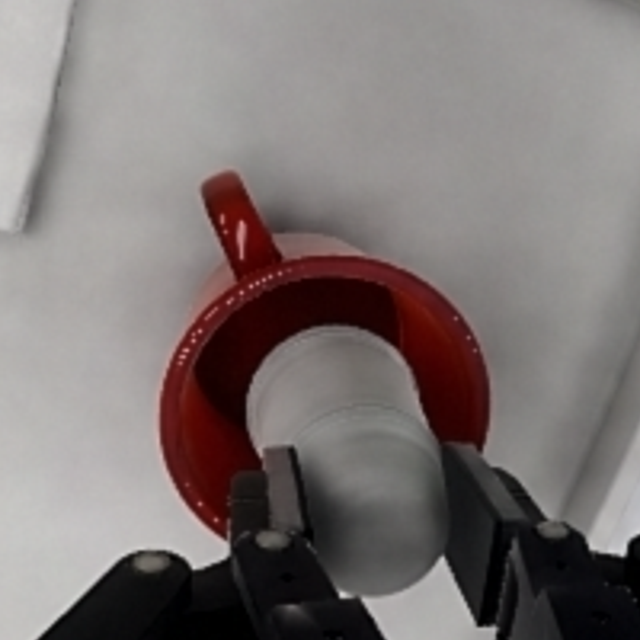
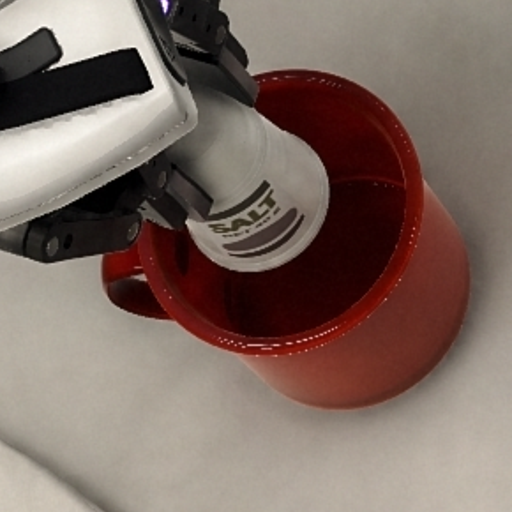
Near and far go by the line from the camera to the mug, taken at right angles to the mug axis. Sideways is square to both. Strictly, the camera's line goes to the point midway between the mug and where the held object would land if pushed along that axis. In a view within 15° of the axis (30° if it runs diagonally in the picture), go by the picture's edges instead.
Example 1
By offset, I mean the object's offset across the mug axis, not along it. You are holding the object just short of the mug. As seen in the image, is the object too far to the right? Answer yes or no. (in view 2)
No

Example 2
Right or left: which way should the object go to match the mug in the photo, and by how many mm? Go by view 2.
Right, 5.4 mm

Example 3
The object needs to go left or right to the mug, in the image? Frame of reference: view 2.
Right

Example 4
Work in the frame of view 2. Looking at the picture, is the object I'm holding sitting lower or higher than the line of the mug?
higher

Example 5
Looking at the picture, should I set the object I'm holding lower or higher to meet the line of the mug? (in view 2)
lower

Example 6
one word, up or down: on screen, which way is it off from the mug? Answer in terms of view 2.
up
